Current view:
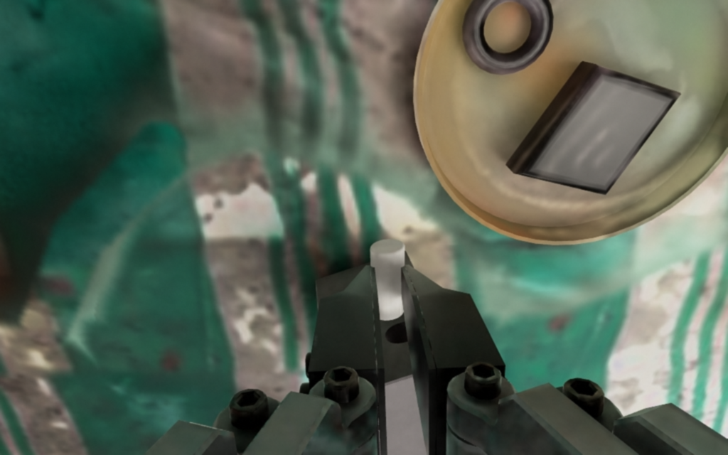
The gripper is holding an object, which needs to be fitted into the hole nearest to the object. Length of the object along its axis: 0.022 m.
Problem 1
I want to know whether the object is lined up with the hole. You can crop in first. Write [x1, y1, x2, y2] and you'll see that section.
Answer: [320, 230, 490, 400]
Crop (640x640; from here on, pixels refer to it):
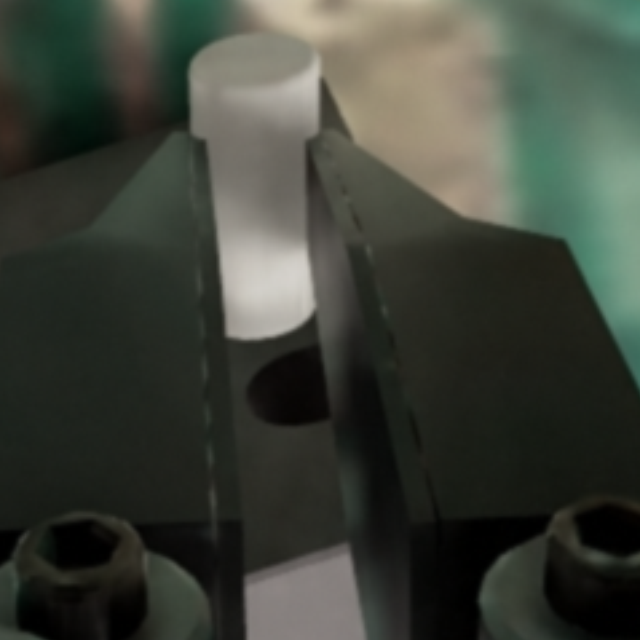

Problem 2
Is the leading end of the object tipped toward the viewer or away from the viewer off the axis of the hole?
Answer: away

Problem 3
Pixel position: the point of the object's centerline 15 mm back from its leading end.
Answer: x=244, y=143

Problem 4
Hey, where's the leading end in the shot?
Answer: x=256, y=307

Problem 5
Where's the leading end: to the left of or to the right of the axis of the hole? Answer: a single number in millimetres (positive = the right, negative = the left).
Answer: -2.5

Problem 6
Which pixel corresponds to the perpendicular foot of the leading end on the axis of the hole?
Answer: x=282, y=281

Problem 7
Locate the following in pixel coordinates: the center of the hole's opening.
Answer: x=313, y=382

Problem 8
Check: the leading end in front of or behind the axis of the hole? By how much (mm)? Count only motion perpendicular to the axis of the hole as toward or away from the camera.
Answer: in front, 2.3 mm

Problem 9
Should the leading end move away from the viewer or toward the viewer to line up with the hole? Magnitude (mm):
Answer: away, 2.3 mm

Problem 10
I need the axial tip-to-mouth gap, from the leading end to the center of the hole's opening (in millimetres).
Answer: 10.2 mm

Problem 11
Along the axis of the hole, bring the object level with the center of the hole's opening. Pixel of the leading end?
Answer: x=289, y=408
